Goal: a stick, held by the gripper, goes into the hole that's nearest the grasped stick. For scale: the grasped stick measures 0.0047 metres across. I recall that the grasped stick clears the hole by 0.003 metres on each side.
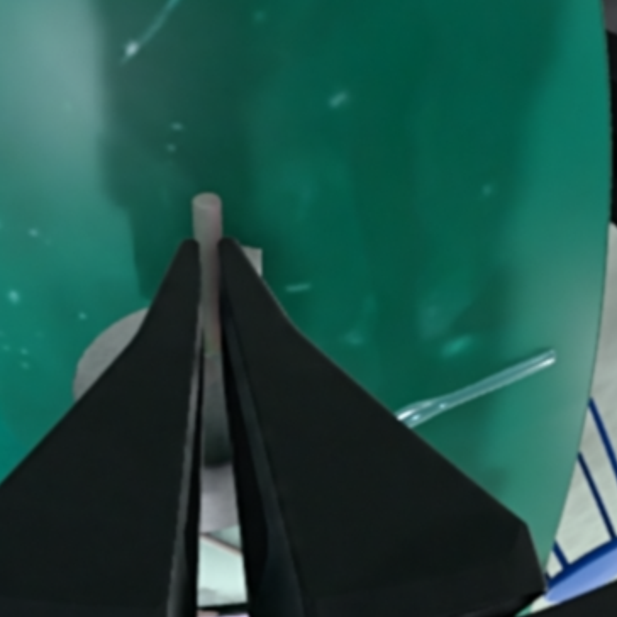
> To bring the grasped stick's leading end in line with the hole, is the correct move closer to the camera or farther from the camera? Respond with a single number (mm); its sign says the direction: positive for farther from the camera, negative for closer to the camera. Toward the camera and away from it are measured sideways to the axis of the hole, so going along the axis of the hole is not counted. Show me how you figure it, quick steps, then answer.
Leading end at (211, 347), hole at (192, 372)
Gap along the axis ≈ 4.9 mm
Pushed straight in, it lands at (212, 363)
Its miss has a component of 7.2 px farther from the camera
Scale that way ≈ 3.33 px/mm
Offset = 7.2 / 3.33 = 2.2 mm
=> -2.2
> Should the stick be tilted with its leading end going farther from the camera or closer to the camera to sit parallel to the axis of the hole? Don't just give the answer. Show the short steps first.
Leading end at (211, 347)
30 mm back along its center line: (207, 235)
If it were straight, that would be at (203, 226)
The difference has a component of 8.4 px closer to the camera
At about 3.04 px/mm, that's 8.4 / 3.04 = 2.8 mm
Its back end leans asin(2.8 / 30) = 5° that way, so its leading end points farther from the camera
=> closer
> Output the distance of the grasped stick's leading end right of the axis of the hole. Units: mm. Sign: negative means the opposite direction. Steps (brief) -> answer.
Leading end at (211, 347), hole at (192, 372)
Gap along the axis ≈ 4.9 mm
Pushed straight in, it lands at (212, 363)
Its miss has a component of 20.7 px right
Scale that way ≈ 4.82 px/mm
Offset = 20.7 / 4.82 = 4.3 mm
=> 4.3
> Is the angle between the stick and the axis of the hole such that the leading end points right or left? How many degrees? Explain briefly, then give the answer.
Leading end at (211, 347)
30 mm back along its center line: (207, 235)
If it were straight, that would be at (203, 226)
The difference has a component of 3.4 px right
At about 5.67 px/mm, that's 3.4 / 5.67 = 0.6 mm
Its back end leans asin(0.6 / 30) = 1° that way, so its leading end points left
=> left, 1°
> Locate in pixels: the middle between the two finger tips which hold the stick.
(208, 261)
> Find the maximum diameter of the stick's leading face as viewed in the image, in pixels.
23 px
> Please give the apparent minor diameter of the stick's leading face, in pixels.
17 px
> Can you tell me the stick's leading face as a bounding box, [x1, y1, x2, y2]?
[200, 338, 223, 355]
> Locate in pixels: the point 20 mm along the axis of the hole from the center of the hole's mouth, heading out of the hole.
(185, 300)
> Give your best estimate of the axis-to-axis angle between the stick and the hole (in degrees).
5°
